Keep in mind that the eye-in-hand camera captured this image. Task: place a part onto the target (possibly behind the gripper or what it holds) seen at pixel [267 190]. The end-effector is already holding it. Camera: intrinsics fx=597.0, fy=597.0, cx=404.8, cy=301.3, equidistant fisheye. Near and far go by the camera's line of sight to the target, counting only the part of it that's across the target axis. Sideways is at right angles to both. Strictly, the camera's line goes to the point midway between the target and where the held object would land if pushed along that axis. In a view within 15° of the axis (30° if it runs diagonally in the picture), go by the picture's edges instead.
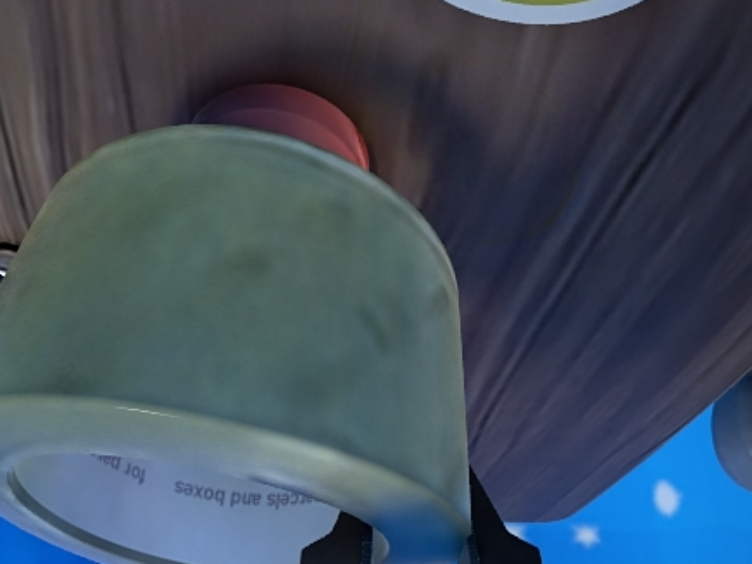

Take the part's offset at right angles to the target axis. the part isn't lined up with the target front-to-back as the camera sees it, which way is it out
forward, toward the camera
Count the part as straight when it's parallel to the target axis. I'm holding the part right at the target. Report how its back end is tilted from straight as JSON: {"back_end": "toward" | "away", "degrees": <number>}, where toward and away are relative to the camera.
{"back_end": "toward", "degrees": 2}
